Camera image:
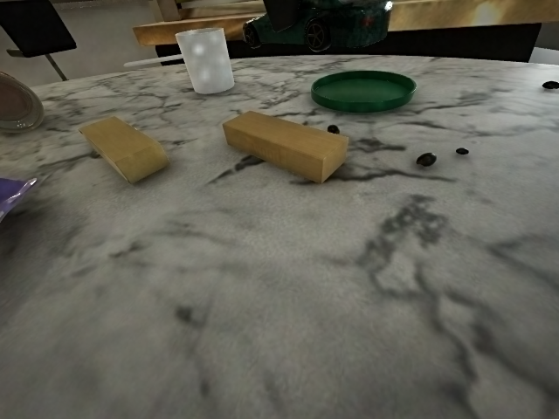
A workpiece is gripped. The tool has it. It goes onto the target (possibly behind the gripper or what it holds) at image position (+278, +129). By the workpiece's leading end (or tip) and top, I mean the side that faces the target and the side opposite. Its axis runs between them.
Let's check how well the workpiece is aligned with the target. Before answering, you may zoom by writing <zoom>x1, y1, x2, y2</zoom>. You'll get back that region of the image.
<zoom>200, 0, 460, 260</zoom>
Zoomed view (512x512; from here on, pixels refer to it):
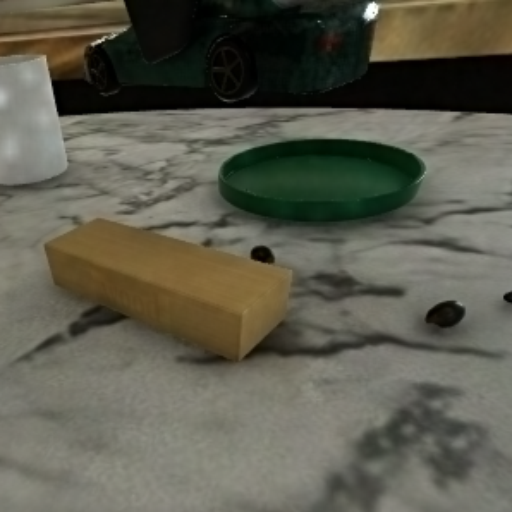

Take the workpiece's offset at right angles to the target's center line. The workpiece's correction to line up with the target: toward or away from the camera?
Toward

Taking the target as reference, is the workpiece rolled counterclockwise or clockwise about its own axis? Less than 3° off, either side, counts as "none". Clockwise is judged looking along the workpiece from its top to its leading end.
clockwise

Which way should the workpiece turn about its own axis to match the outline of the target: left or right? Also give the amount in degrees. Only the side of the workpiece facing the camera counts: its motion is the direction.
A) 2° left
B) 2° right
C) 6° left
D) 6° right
D

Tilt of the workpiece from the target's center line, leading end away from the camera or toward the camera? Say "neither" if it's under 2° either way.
neither
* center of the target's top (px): (155, 255)
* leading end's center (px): (191, 87)
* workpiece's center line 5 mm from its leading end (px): (190, 61)
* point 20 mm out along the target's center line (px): (148, 179)
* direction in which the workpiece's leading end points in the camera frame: [0.10, 0.69, 0.72]
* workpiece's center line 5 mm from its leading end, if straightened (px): (191, 61)
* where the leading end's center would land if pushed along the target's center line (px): (193, 235)
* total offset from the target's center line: 17 mm
